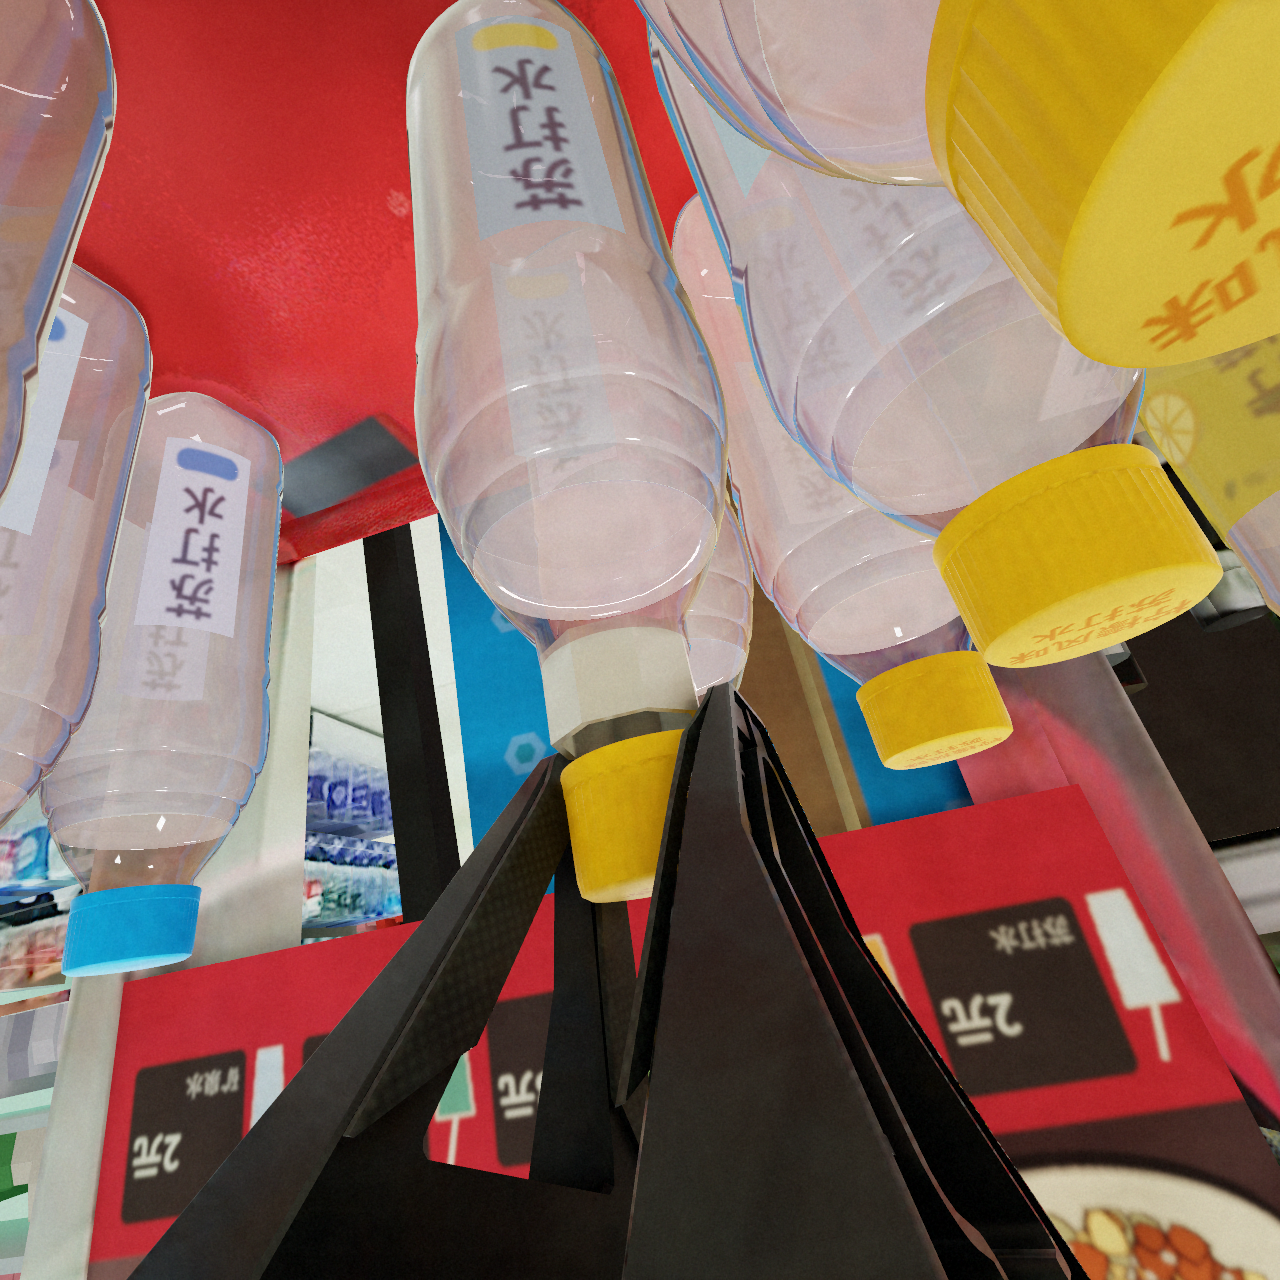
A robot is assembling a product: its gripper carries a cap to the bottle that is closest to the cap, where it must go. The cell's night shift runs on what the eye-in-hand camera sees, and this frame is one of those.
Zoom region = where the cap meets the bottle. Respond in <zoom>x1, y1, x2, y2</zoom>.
<zoom>460, 620, 820, 980</zoom>
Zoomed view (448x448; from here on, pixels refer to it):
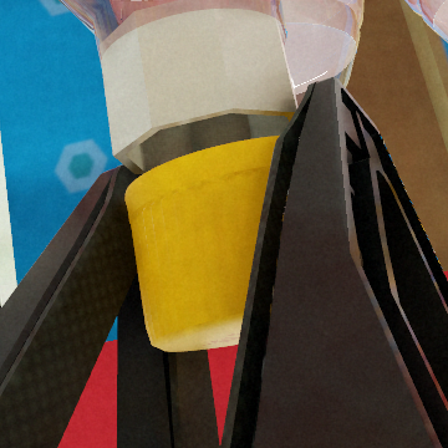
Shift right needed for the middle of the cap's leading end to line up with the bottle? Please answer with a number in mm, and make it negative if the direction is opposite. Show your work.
Leading end at (243, 177), bottle at (212, 144)
Gap along the axis ≈ 4.4 mm
Pushed straight on, it lands at (237, 145)
Its miss has a component of 24.4 px right
Scale that way ≈ 7.54 px/mm
Offset = 24.4 / 7.54 = 3.2 mm
So: -3.2
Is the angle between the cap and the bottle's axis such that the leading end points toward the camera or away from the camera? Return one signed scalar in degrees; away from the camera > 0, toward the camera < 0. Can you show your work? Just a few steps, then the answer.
If it were straight, the cap would be seen about 75° from end-on
It's seen about 75° from end-on
Its tail end leans 75 - 75 = 0°
So: 0
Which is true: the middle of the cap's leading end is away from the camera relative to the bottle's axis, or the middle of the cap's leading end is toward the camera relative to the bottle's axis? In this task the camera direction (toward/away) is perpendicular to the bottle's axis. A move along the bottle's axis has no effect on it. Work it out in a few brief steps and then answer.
Leading end at (243, 177), bottle at (212, 144)
Gap along the axis ≈ 4.4 mm
Pushed straight on, it lands at (237, 145)
Its miss has a component of 5.5 px away from the camera
Scale that way ≈ 2.22 px/mm
Offset = 5.5 / 2.22 = 2.5 mm
So: away
